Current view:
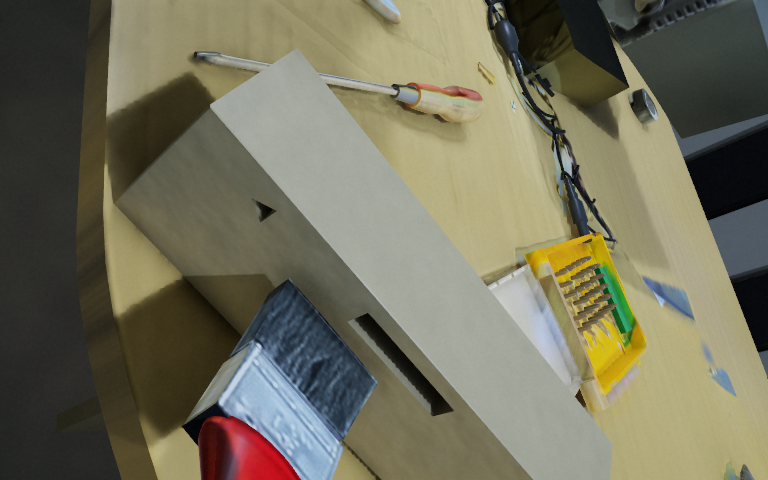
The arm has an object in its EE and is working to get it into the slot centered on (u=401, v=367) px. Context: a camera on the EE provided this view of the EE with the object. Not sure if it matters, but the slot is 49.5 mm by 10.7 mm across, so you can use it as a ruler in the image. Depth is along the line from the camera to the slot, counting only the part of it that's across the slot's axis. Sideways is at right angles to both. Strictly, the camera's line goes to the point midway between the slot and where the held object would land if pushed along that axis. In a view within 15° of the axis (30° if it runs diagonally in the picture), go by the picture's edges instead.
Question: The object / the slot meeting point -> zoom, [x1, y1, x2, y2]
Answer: [140, 50, 570, 480]
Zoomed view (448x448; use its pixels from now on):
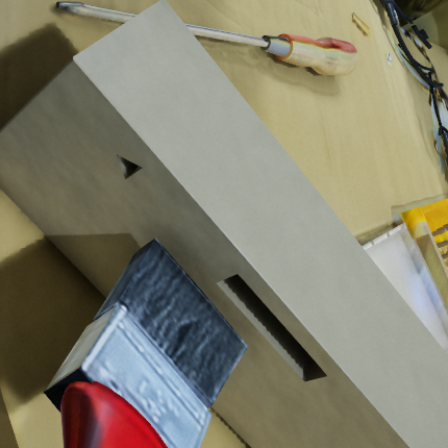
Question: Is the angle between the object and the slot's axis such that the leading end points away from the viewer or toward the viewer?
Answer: away
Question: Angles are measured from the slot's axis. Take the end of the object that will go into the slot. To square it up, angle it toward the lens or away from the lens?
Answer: Toward the lens
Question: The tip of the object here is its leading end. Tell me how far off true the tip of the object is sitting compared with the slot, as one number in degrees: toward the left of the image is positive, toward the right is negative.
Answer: 4.8°
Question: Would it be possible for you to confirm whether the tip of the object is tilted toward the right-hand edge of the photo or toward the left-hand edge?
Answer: It is tilted toward the left-hand edge.
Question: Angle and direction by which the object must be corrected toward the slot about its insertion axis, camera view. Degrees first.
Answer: 2.0° clockwise
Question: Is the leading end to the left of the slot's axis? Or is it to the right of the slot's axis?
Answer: left
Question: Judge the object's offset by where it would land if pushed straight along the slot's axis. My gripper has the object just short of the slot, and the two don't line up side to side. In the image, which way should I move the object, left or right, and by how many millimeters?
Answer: Right, 28.3 mm
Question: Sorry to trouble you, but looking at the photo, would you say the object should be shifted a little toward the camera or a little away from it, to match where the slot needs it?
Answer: away
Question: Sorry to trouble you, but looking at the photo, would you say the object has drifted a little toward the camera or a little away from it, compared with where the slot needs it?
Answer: toward
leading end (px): (192, 299)
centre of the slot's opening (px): (272, 330)
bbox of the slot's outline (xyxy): [216, 273, 328, 381]
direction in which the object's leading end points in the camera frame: [0.13, -0.29, 0.95]
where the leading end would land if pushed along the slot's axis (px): (202, 284)
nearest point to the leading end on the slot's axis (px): (265, 346)
